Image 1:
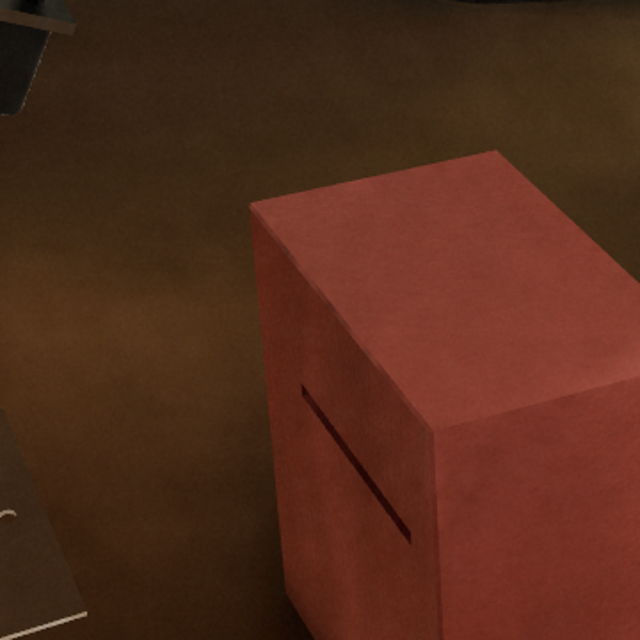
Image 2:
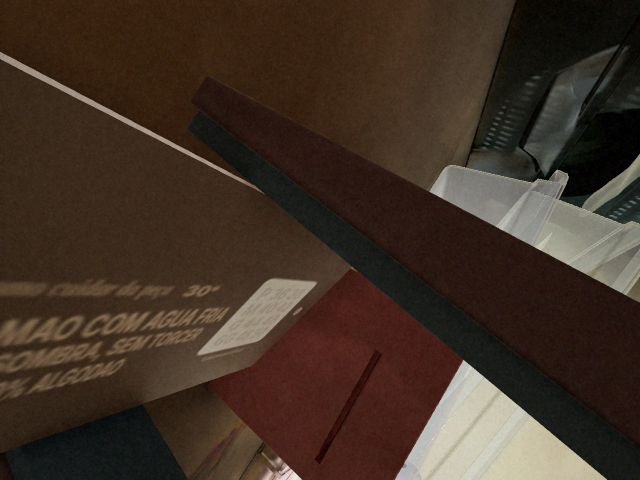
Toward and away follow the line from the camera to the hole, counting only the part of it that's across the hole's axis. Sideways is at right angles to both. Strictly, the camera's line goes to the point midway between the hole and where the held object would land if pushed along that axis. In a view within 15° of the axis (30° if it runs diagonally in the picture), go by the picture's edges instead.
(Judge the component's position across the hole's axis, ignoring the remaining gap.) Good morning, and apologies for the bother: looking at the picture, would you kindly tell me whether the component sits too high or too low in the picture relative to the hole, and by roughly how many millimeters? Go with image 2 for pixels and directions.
Too high, by 33 mm

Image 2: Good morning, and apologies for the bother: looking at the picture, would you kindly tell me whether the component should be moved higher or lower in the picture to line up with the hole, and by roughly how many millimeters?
Lower, by 33 mm

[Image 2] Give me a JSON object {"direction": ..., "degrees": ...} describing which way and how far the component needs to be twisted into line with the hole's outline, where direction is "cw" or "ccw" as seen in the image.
{"direction": "ccw", "degrees": 17}

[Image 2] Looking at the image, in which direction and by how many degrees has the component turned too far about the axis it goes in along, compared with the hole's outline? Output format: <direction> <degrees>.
clockwise 17

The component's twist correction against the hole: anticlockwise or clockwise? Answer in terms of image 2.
The twist correction is anticlockwise.

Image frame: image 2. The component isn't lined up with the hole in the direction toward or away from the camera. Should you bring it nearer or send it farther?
Farther

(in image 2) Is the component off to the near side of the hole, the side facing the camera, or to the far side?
near

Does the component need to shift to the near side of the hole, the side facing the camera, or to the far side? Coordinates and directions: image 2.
far
